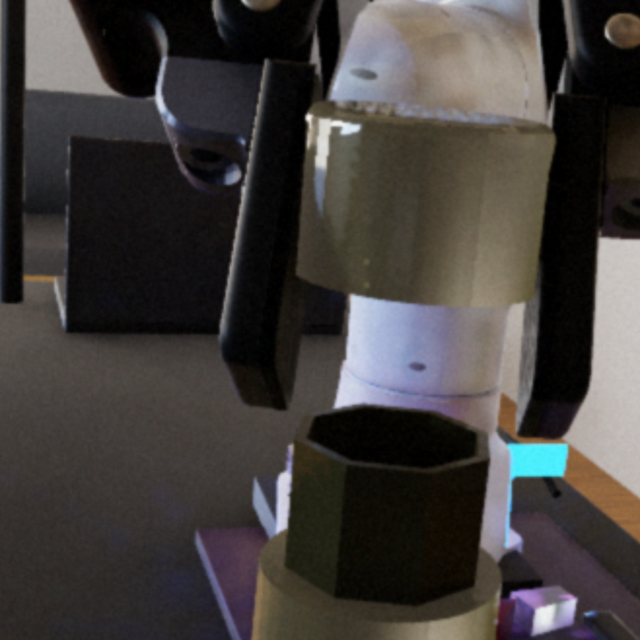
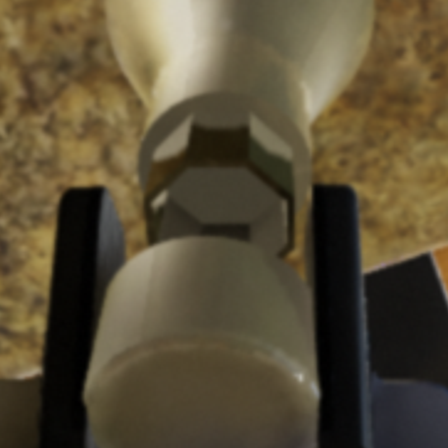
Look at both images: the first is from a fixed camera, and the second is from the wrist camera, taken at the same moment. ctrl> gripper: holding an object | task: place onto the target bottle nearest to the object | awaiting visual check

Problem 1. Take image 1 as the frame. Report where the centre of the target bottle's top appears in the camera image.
(394, 435)
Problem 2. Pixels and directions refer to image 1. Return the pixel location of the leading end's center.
(416, 277)
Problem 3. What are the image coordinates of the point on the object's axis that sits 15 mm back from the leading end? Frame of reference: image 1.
(428, 154)
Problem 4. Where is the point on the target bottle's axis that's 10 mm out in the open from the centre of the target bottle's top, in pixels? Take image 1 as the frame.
(402, 357)
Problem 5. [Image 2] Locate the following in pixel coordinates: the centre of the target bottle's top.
(219, 224)
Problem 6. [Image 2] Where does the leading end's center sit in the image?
(209, 326)
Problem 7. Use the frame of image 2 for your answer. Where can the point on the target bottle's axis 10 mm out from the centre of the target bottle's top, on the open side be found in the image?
(216, 261)
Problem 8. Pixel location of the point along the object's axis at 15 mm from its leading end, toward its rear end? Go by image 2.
(203, 399)
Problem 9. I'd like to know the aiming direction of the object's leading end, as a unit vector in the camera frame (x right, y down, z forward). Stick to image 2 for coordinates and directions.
[-0.01, -0.43, 0.90]
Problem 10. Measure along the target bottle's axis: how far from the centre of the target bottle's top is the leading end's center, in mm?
19.0 mm
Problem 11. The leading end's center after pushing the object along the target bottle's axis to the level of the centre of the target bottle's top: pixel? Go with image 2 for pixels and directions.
(216, 251)
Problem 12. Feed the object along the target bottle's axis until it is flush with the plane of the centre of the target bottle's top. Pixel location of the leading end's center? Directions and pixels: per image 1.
(401, 423)
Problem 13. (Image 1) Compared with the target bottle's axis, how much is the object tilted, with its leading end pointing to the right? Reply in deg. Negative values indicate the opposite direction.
0
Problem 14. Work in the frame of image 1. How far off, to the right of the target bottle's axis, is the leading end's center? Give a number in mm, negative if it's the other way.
0.8
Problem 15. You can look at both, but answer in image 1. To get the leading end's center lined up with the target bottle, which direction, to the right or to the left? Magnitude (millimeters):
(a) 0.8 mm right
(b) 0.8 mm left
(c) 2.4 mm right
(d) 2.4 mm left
b
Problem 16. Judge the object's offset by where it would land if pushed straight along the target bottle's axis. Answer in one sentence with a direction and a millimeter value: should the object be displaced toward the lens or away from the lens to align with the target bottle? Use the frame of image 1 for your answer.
It should be displaced 5.0 mm toward the lens.
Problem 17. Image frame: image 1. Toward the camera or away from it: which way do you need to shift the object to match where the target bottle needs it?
Toward
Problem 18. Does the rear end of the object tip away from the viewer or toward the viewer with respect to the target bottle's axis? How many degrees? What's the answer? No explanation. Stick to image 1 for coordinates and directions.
0°
